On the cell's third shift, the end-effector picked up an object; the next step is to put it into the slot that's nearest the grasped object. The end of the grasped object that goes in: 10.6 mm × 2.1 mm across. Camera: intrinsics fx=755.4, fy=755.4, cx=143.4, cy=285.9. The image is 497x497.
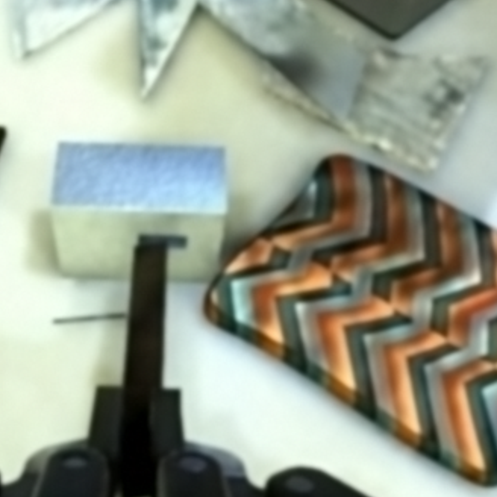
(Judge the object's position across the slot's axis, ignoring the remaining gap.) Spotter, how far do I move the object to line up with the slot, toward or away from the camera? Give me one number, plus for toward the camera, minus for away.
-5.0 mm

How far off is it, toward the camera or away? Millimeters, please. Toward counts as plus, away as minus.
+5.0 mm

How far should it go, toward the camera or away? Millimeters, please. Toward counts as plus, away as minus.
-5.0 mm

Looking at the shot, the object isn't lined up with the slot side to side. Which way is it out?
Left

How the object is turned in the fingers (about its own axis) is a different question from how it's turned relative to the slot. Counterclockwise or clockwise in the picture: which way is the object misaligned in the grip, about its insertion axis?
counterclockwise

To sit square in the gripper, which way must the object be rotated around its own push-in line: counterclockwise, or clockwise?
It must be rotated clockwise, by 11 degrees.

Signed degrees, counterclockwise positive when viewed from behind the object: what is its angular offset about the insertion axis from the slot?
+11

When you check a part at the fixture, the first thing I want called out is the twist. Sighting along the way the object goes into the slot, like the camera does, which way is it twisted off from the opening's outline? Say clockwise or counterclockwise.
counterclockwise

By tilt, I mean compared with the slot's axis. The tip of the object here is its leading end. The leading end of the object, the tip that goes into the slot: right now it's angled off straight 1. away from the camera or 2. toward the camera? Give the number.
1

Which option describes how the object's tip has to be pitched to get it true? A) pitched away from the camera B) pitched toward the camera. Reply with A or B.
B
